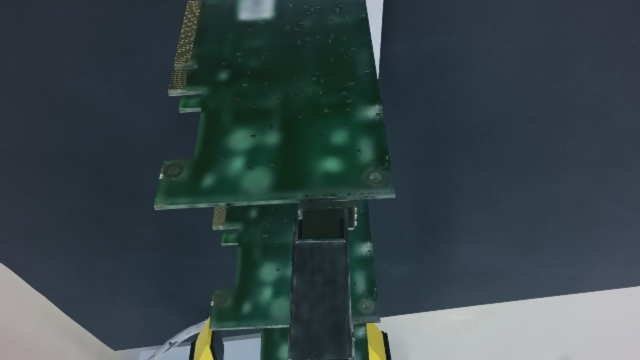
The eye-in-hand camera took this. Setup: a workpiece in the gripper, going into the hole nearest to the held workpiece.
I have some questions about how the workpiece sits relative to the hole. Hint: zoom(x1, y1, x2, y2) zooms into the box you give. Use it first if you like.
zoom(170, 60, 470, 360)
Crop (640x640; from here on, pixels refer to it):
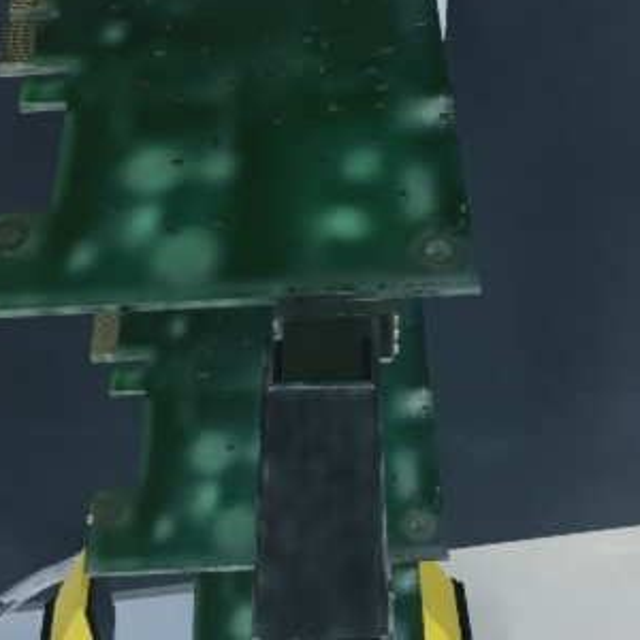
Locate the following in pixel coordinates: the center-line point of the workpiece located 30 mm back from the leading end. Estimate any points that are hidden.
[322, 565]
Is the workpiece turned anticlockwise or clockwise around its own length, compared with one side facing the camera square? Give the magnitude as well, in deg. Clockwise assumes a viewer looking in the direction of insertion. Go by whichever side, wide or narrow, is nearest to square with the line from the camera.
anticlockwise, 3 degrees
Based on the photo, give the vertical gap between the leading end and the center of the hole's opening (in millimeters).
2.4 mm
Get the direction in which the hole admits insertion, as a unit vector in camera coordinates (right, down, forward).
[-0.03, -0.77, 0.64]
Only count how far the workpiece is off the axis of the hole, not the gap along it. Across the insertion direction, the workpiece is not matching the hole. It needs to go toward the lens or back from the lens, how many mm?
Back from the lens, 4.5 mm.
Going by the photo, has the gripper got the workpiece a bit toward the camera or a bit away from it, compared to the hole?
A bit toward the camera, 4.5 mm.
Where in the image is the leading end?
[322, 333]
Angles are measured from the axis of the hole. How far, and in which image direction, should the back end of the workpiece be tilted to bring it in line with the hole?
2° to the right
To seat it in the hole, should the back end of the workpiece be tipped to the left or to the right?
right
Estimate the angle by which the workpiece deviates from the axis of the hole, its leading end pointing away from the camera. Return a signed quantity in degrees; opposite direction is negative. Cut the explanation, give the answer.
+1
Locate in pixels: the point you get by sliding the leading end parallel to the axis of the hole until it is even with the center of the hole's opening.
[322, 317]
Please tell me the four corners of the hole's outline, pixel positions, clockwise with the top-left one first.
[278, 318], [393, 312], [392, 358], [283, 363]
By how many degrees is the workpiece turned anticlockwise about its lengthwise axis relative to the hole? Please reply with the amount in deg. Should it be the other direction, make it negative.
0
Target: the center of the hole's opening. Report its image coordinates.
[337, 338]
